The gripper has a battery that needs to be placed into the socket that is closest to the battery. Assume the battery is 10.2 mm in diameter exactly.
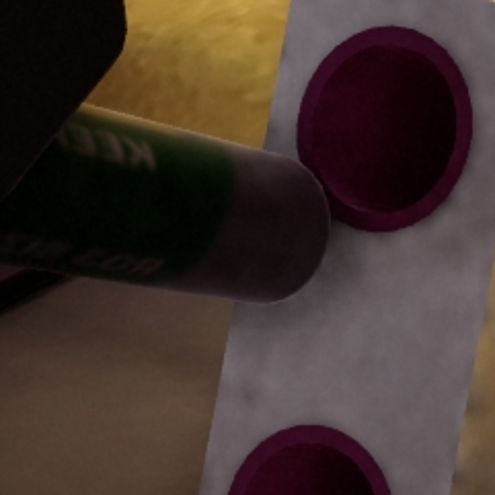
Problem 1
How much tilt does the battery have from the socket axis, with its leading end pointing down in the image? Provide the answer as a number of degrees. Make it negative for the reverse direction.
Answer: 1
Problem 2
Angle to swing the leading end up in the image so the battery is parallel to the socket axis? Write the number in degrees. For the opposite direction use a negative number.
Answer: 1
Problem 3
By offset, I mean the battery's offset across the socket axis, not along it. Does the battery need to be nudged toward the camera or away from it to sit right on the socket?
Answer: Toward it
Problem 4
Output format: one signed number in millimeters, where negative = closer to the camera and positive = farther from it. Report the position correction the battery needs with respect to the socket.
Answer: -3
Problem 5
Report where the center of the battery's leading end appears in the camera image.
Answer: (272, 230)
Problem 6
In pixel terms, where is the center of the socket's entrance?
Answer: (383, 129)
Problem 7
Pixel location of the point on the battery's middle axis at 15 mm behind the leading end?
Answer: (115, 197)
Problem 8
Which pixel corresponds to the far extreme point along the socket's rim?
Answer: (313, 114)
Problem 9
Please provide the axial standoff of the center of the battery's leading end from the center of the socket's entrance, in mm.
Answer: 5 mm
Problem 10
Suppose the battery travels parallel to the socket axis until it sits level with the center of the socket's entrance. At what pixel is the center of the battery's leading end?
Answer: (321, 239)
